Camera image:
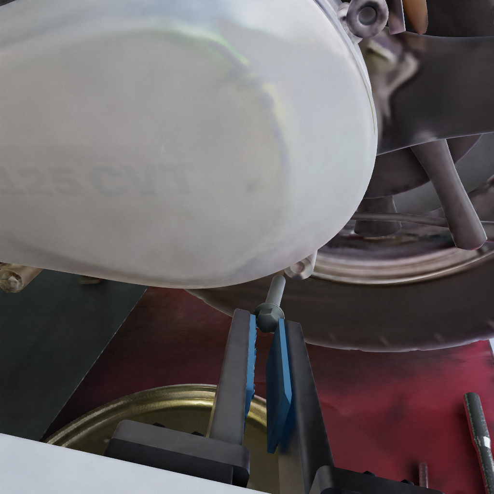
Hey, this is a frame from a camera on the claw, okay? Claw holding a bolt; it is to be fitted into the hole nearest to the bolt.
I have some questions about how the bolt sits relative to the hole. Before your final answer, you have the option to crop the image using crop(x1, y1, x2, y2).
crop(230, 220, 340, 330)
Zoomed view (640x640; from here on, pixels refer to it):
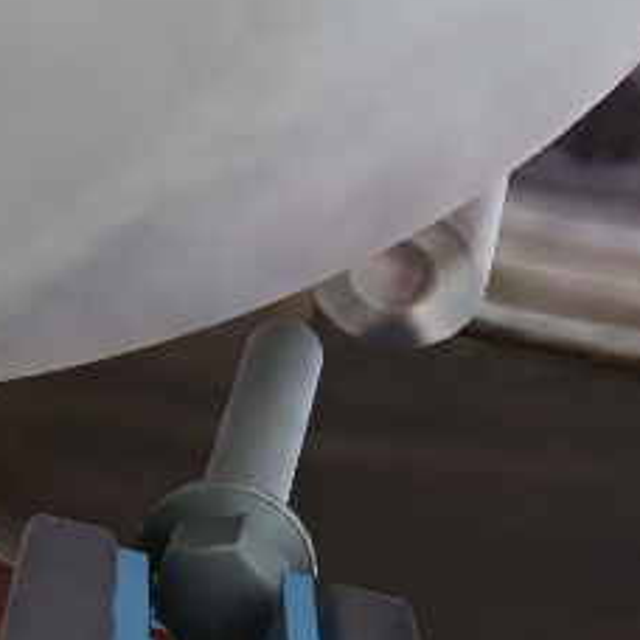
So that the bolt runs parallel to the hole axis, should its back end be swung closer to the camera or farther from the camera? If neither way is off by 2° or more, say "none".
farther
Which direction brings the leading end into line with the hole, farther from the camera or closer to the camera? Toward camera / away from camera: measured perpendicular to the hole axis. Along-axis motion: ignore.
farther
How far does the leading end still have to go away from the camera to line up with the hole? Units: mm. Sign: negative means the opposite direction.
1.9
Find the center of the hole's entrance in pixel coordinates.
[394, 276]
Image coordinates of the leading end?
[285, 349]
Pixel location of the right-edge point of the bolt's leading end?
[323, 358]
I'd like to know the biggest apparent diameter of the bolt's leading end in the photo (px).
76 px
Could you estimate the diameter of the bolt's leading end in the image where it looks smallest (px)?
68 px
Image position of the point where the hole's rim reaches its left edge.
[356, 266]
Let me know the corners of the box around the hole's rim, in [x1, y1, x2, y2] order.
[355, 243, 433, 308]
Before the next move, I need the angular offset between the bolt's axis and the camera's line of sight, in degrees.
25.4°
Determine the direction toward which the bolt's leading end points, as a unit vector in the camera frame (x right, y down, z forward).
[0.18, -0.35, 0.92]
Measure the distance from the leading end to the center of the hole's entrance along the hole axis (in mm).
16.9 mm
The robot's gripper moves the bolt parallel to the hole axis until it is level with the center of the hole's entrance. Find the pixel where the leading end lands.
[316, 236]
